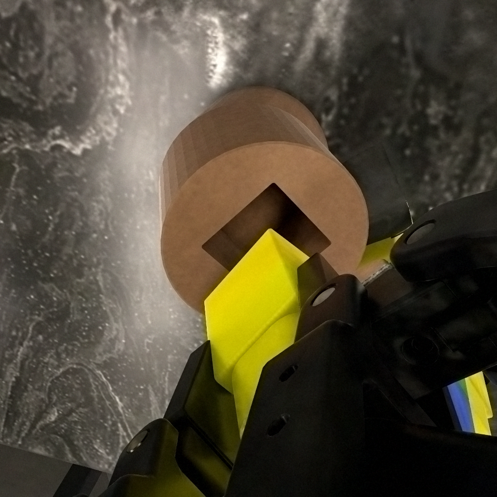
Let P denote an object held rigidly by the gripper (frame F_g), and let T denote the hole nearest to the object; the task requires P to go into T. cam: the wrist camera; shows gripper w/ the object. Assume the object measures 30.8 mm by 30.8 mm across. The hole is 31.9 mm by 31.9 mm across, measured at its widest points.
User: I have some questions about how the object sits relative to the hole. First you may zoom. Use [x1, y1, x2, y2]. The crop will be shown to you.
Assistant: [170, 170, 420, 420]
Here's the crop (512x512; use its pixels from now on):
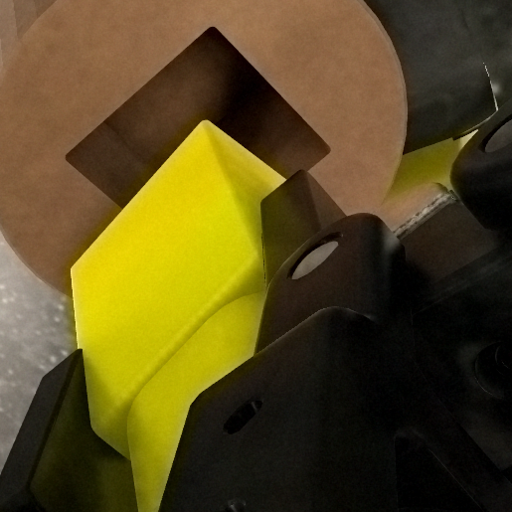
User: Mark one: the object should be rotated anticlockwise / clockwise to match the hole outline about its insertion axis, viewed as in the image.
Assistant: clockwise
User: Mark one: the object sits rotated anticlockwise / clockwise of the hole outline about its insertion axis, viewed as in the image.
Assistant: anticlockwise
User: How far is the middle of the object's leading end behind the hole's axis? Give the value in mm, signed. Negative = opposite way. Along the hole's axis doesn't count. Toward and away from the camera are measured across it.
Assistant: 4.7
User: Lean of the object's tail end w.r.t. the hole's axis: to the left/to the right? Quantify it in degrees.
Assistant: Left, 0.7°
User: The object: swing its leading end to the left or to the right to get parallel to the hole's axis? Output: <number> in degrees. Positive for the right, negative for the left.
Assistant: -0.7
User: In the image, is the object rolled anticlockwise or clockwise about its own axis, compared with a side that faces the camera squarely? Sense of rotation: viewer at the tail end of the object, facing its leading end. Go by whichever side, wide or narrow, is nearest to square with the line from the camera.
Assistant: Anticlockwise
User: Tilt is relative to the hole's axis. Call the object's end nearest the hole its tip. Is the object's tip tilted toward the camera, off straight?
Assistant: No.
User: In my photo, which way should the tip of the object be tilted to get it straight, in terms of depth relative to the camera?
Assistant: Toward the camera
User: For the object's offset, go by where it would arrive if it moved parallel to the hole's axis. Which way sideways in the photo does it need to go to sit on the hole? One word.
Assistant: right
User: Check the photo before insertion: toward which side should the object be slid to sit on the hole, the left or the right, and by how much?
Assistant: The right, 3.7 mm
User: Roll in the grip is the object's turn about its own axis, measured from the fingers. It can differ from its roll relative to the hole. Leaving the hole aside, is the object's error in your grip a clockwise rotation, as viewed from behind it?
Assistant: No
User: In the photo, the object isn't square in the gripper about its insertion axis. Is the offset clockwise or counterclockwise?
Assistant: Counterclockwise
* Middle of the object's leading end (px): [213, 250]
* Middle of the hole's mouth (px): [200, 153]
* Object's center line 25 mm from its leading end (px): [246, 348]
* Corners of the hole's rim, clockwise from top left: [62, 157], [212, 24], [333, 150], [190, 267]
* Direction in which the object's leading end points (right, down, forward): [-0.13, -0.42, 0.90]
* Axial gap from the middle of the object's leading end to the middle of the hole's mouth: 19.4 mm
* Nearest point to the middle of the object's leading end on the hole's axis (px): [227, 217]
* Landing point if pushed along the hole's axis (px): [188, 184]
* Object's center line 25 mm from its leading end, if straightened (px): [253, 359]
